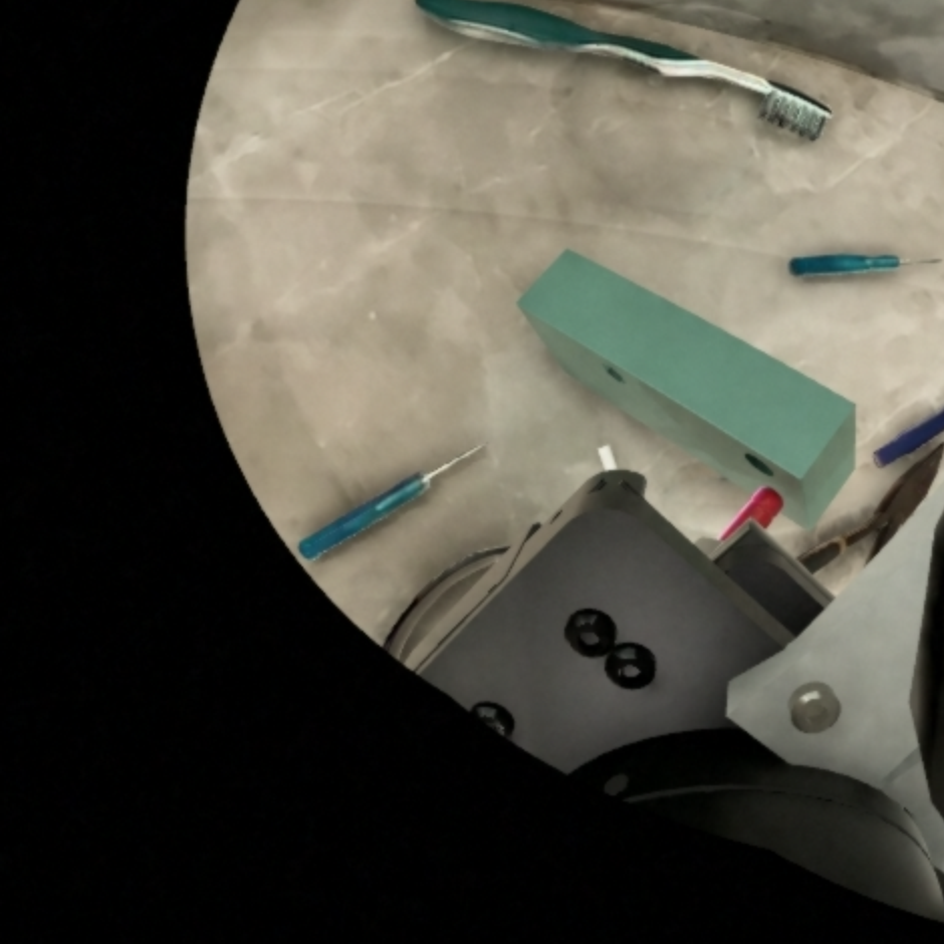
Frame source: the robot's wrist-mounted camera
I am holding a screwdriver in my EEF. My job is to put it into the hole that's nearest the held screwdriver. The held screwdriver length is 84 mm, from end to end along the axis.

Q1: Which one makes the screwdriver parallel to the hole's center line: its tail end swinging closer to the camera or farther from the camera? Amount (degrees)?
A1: Closer, 4.0°
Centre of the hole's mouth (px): x=758, y=465
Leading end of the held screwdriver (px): x=776, y=491
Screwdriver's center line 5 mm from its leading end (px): x=764, y=505
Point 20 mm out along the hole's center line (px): x=714, y=523
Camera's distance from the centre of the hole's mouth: 19.0 cm
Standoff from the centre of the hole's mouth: 3.5 mm
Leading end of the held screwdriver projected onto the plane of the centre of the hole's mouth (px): x=784, y=481
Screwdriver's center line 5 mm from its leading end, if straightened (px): x=765, y=506
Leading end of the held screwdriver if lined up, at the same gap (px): x=751, y=475
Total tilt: 4.6°
